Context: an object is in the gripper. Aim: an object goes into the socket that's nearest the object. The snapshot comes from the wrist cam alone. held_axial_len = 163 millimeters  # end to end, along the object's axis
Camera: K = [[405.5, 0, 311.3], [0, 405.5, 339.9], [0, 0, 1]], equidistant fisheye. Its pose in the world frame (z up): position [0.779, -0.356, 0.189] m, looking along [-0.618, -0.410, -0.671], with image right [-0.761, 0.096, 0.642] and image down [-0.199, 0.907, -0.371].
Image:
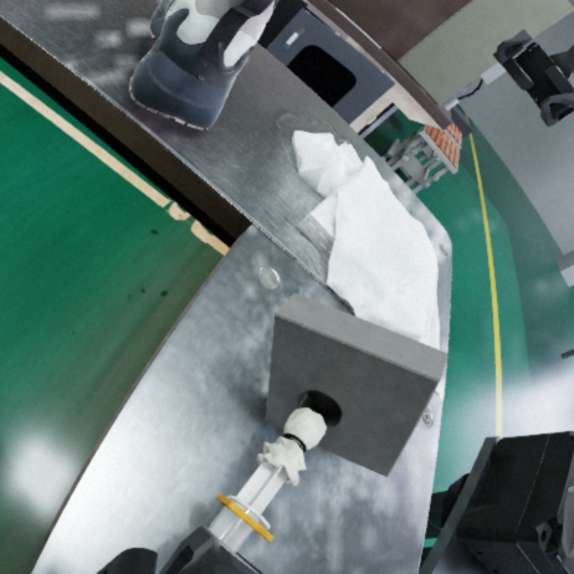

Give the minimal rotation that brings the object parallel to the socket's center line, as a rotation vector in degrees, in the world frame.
[7, -6, 0]

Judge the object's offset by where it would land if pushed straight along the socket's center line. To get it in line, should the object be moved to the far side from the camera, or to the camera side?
To the camera side, 2.8 mm.

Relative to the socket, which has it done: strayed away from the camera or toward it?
away

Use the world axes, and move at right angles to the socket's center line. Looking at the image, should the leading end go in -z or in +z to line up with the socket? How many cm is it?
+z, 0.26 cm

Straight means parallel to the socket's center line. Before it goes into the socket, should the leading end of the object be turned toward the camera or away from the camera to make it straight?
away

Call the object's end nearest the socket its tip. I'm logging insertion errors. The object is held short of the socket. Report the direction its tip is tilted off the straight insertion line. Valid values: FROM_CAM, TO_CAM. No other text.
TO_CAM

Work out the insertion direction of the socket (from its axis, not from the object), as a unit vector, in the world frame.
[-0.65, -0.76, 0.00]

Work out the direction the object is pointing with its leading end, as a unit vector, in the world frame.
[-0.64, -0.75, 0.15]
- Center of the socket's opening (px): (319, 409)
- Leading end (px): (315, 415)
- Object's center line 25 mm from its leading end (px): (288, 453)
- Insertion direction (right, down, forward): [0.42, -0.56, 0.71]
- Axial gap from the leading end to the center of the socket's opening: 0.30 cm
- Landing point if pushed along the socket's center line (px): (317, 411)
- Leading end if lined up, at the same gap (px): (317, 413)
